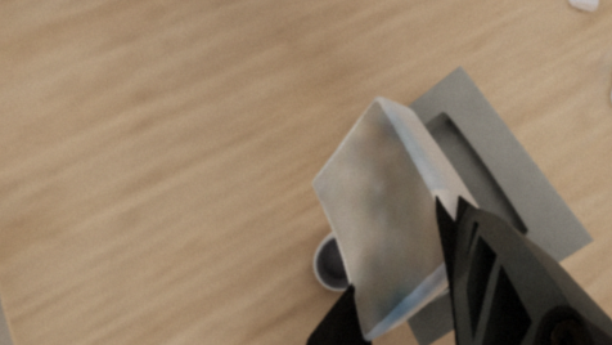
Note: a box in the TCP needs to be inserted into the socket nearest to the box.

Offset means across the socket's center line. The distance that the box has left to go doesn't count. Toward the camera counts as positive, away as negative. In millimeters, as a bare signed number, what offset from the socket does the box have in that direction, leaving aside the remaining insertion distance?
-5.0

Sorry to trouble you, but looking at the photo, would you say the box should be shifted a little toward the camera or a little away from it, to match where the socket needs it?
toward

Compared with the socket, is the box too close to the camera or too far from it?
Too far

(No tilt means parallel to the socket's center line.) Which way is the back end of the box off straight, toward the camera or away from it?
Away from the camera, by 15°.

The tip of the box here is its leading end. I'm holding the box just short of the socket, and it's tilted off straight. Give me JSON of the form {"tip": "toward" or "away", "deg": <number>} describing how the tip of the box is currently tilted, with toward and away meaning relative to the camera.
{"tip": "toward", "deg": 15}

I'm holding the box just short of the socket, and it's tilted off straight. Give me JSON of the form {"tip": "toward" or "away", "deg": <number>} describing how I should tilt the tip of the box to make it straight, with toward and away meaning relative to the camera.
{"tip": "away", "deg": 15}

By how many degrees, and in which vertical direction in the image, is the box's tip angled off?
5° down

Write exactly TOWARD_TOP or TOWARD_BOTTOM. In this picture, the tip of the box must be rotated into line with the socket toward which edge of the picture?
TOWARD_TOP

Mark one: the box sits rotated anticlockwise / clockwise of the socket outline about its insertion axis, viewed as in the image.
anticlockwise

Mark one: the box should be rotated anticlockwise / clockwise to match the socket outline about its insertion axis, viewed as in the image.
clockwise

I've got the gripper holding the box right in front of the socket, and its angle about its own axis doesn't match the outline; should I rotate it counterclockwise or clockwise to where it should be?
Rotate it 3° clockwise.
